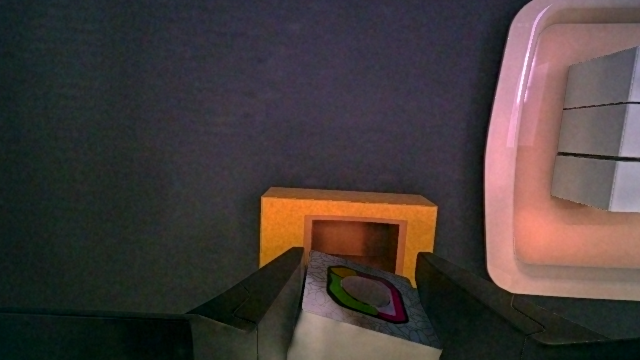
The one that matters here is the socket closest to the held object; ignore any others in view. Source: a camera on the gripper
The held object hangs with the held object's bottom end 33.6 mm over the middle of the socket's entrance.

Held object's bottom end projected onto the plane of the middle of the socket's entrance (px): (345, 255)
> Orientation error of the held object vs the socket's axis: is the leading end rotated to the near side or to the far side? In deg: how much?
3° to the near side
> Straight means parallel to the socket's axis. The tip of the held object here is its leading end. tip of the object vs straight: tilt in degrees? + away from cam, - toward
-3°
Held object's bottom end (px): (350, 289)
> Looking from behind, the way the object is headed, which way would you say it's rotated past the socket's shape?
Clockwise.
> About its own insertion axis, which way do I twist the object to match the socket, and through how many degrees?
Counterclockwise, through 14 degrees.
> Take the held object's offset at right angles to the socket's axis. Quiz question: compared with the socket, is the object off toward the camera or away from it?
Away from it
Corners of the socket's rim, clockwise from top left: (312, 218), (399, 223), (395, 275), (309, 270)
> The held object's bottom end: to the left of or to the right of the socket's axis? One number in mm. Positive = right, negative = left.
-5
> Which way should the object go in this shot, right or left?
It should go right.
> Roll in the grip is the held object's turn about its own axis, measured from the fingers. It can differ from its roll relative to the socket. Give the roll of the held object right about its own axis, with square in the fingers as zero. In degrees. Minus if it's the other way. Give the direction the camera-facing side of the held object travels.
15
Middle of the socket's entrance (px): (354, 247)
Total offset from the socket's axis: 6 mm
